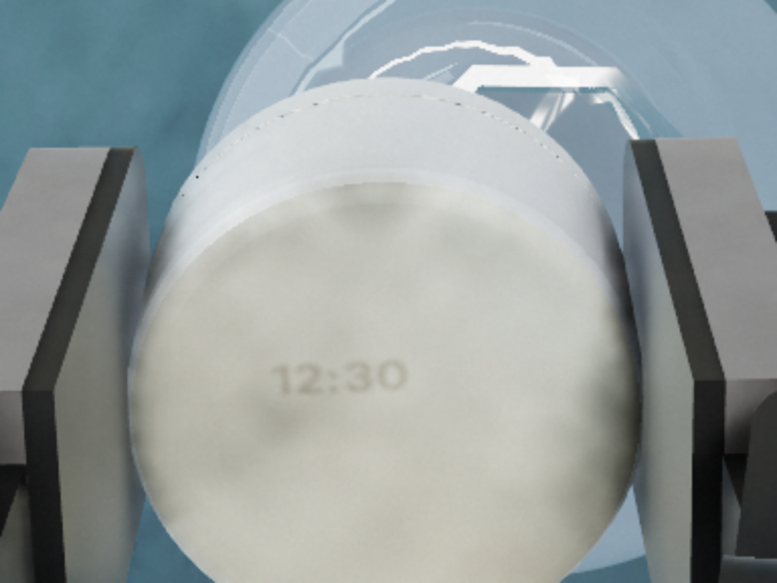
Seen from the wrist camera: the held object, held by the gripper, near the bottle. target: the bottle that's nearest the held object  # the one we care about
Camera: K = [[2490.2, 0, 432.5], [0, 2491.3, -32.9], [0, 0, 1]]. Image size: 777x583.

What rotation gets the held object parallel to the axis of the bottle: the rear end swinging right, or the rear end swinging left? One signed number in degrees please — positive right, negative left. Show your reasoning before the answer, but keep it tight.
Leading end at (388, 298)
10 mm back along its center line: (386, 366)
If it were straight, that would be at (386, 306)
The difference has a component of 0.5 px left
At about 15.99 px/mm, that's 0.5 / 15.99 = 0.0 mm
Its rear end leans asin(0.0 / 10) = 0° that way
Final answer: 0
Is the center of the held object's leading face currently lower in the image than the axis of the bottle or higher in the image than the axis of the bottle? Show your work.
Leading end at (388, 298), bottle at (542, 241)
Gap along the axis ≈ 9.3 mm
Pushed straight on, it lands at (390, 290)
Its miss has a component of 49.7 px down in the image
Scale that way ≈ 14.33 px/mm
Offset = 49.7 / 14.33 = 3.5 mm
Final answer: Lower
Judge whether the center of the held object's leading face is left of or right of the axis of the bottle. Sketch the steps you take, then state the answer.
Leading end at (388, 298), bottle at (542, 241)
Gap along the axis ≈ 9.3 mm
Pushed straight on, it lands at (390, 290)
Its miss has a component of 152.2 px left
Scale that way ≈ 14.24 px/mm
Offset = 152.2 / 14.24 = 10.7 mm
Final answer: Left
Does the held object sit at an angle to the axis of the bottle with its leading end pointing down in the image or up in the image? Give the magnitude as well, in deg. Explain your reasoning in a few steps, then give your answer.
Leading end at (388, 298)
10 mm back along its center line: (386, 366)
If it were straight, that would be at (386, 306)
The difference has a component of 60.3 px down in the image
At about 16.13 px/mm, that's 60.3 / 16.13 = 3.7 mm
Its rear end leans asin(3.7 / 10) = 22° that way, so its leading end points up in the image
Final answer: 22 degrees up
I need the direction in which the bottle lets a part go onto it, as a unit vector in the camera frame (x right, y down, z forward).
[0.00, 0.08, 1.00]
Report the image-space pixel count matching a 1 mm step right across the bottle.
14.2
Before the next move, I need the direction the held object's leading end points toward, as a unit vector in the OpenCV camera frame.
[0.00, -0.30, 0.95]
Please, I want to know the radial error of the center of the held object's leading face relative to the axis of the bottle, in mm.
11.2
